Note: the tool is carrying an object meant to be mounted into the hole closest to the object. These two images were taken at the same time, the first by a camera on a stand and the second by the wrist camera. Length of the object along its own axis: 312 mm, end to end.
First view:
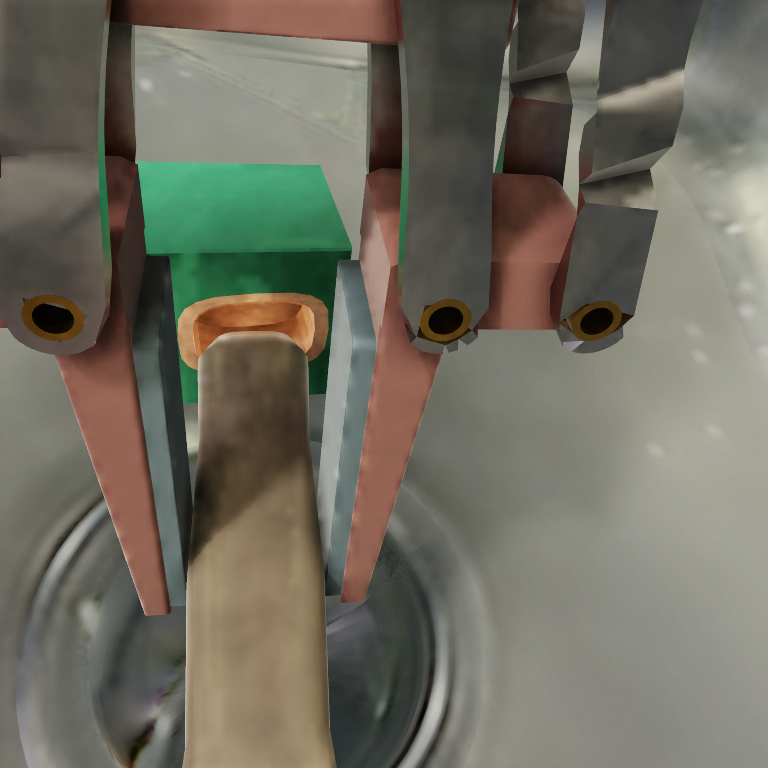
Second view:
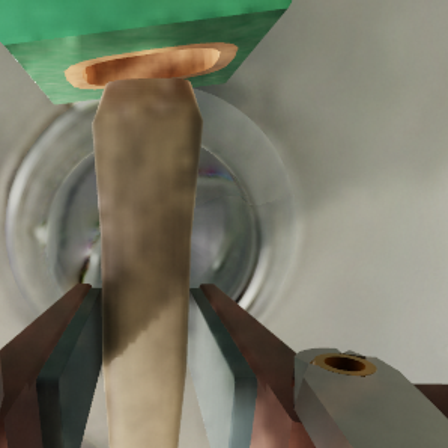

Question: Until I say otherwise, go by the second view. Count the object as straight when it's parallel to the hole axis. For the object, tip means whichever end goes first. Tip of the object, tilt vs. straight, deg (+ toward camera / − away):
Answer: -4°
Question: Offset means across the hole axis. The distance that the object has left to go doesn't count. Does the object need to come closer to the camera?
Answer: Yes.
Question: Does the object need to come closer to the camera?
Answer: Yes.
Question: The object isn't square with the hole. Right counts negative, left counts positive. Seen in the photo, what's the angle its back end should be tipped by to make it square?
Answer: -6°
